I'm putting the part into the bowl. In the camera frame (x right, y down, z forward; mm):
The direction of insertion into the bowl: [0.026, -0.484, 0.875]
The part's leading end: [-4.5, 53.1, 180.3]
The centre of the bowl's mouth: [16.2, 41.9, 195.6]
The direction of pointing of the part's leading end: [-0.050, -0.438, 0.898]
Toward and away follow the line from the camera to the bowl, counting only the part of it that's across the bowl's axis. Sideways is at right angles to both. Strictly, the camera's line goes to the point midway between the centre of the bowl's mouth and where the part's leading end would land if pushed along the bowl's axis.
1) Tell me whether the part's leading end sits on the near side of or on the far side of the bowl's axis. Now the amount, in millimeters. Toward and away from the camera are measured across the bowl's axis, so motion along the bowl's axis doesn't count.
2.1 mm to the far side
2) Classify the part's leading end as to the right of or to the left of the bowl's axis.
left
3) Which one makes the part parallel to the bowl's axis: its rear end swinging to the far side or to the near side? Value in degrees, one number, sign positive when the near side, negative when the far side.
-3
